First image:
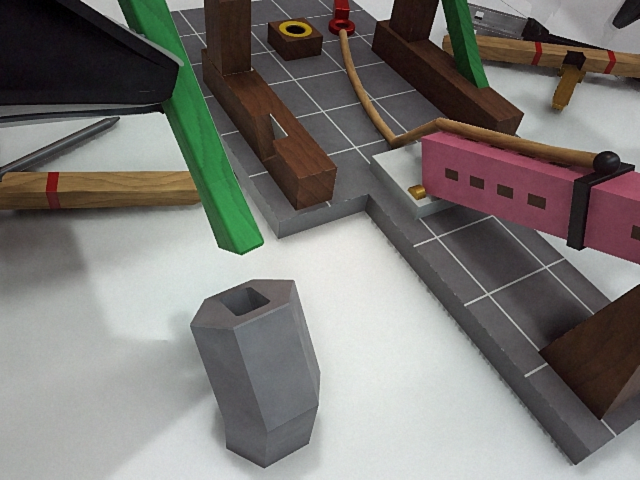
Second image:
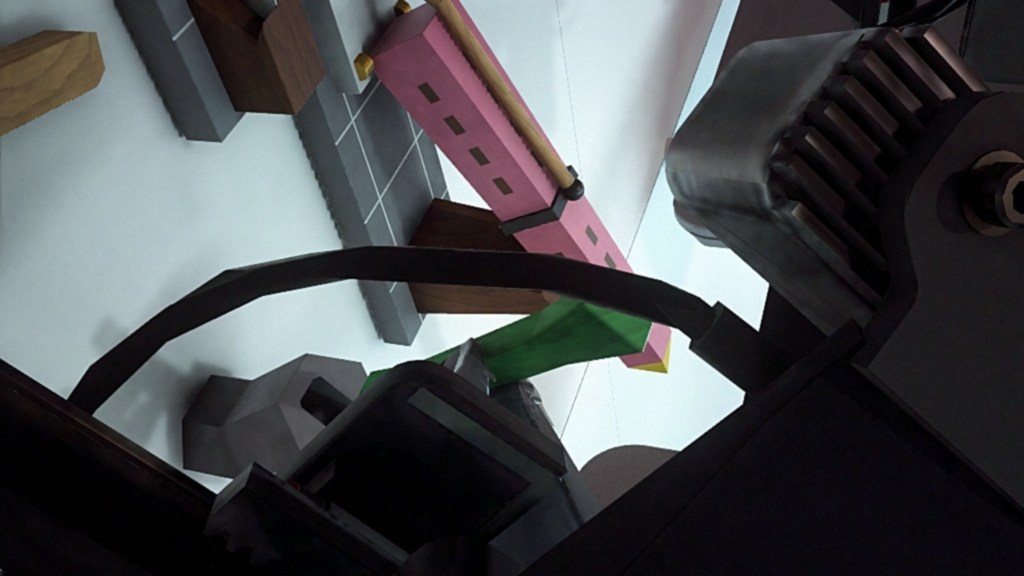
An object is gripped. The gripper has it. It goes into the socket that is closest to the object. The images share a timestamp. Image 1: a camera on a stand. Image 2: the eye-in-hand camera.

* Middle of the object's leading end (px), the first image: [242, 247]
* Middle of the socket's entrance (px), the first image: [243, 300]
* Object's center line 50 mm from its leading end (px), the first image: [163, 53]
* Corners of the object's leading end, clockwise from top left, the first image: [218, 250], [244, 238], [267, 243], [239, 257]
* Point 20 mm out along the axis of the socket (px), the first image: [222, 233]
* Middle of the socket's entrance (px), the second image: [334, 409]
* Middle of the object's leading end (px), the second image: [388, 400]
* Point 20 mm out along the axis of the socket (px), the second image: [377, 392]
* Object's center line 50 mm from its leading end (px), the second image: [506, 355]
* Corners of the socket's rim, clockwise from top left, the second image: [316, 373], [369, 414], [351, 446], [297, 404]
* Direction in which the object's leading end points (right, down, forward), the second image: [-0.58, 0.27, 0.77]
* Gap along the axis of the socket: 1.6 cm
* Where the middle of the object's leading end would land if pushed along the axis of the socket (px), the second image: [354, 413]
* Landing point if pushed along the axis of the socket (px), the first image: [259, 302]

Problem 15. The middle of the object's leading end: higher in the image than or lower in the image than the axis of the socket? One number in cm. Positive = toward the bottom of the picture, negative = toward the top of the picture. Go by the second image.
0.3

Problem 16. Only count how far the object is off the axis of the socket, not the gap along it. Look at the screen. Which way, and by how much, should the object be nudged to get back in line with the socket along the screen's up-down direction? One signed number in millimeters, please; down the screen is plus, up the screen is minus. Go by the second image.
-3 mm

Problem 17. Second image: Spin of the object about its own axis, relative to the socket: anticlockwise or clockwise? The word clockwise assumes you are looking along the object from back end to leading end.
Anticlockwise

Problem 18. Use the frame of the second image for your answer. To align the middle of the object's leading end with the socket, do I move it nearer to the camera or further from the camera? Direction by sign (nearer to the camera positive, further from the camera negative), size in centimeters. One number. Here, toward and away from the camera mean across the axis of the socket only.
0.5

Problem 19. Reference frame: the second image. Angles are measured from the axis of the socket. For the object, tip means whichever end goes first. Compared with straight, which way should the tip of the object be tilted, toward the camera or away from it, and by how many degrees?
Toward the camera, 5°

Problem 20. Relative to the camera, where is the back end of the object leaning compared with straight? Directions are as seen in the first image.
Away from the camera

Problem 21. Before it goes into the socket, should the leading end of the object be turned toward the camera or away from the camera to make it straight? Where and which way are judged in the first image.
away

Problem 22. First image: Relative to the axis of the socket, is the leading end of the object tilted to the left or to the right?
Right

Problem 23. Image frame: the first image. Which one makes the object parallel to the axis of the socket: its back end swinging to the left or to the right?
Right
